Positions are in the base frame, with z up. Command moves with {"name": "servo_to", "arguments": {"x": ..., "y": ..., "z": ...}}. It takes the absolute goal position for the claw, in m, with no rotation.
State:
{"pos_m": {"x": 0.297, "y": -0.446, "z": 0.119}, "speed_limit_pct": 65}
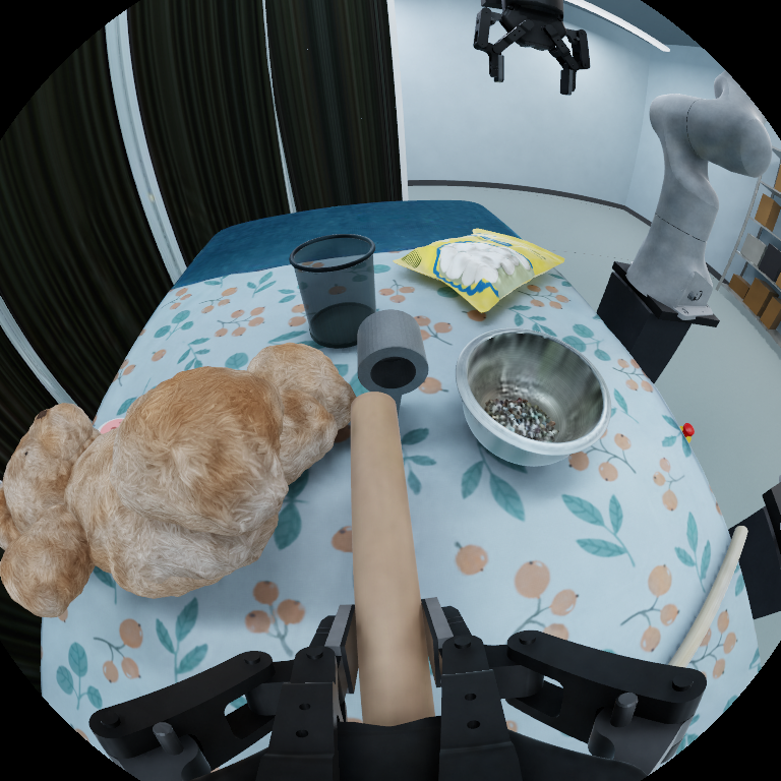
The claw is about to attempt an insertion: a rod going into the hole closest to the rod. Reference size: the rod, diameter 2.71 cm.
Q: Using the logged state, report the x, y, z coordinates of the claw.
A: {"x": 0.297, "y": -0.446, "z": 0.119}
